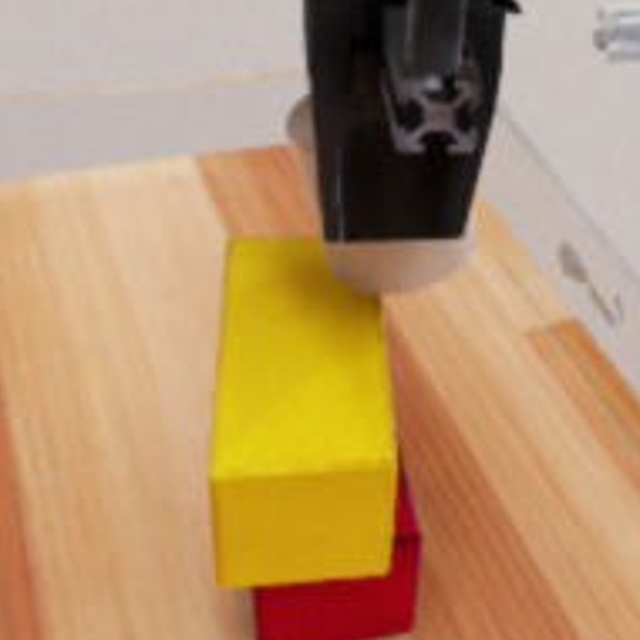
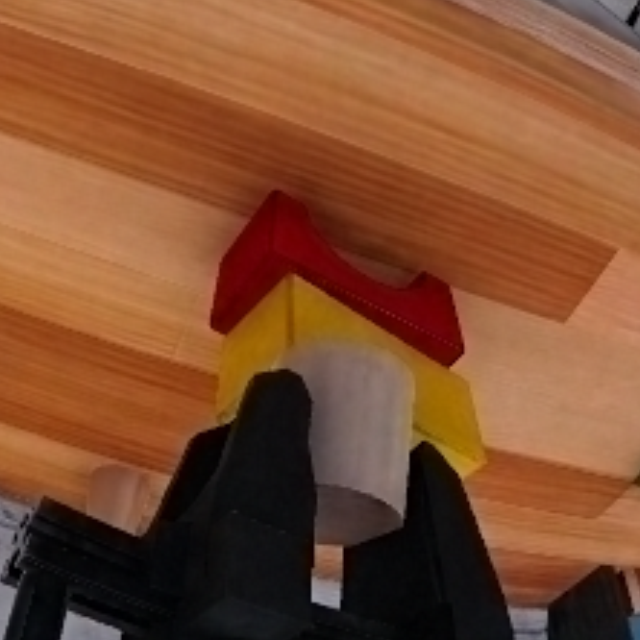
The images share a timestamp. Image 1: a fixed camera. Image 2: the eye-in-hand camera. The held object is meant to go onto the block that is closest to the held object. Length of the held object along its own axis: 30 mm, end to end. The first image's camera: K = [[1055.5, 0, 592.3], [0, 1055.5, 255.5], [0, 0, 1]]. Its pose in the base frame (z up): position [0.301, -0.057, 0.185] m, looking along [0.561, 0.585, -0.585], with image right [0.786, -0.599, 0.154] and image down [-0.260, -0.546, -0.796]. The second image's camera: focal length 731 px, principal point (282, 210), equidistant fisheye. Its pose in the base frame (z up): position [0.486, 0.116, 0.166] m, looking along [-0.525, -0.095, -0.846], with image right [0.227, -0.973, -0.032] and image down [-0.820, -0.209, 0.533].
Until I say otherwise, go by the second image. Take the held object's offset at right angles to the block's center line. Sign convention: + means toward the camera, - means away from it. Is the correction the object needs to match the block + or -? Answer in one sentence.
The correction is -.

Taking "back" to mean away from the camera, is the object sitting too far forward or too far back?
too far forward

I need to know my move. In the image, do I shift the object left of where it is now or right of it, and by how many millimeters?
Right of it, 2 mm

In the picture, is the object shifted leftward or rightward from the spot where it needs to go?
It's shifted leftward.

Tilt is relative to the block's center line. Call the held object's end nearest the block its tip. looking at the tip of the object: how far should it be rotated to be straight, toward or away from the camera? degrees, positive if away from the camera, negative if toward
+10°

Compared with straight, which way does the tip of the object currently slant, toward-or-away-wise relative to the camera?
Toward the camera

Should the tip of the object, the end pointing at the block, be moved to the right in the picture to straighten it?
No

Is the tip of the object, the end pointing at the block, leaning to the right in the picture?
Yes
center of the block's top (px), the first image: (303, 335)
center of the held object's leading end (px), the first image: (402, 244)
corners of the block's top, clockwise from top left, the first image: (225, 232), (375, 232), (399, 461), (206, 473)
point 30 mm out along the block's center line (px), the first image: (302, 191)
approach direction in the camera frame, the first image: [-0.15, 0.80, 0.59]
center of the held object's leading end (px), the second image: (342, 380)
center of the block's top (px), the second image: (356, 448)
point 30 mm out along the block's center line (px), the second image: (362, 560)
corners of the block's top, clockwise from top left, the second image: (211, 425), (290, 354), (489, 465), (407, 519)
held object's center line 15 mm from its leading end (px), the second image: (333, 445)
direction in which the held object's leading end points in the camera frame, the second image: [0.17, -0.68, 0.72]
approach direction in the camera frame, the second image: [0.03, -0.53, 0.85]
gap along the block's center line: 4 mm
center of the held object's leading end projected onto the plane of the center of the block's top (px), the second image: (342, 365)
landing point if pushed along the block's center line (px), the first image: (400, 262)

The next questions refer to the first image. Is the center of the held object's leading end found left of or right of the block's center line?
right

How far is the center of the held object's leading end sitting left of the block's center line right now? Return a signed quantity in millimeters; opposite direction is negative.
-17
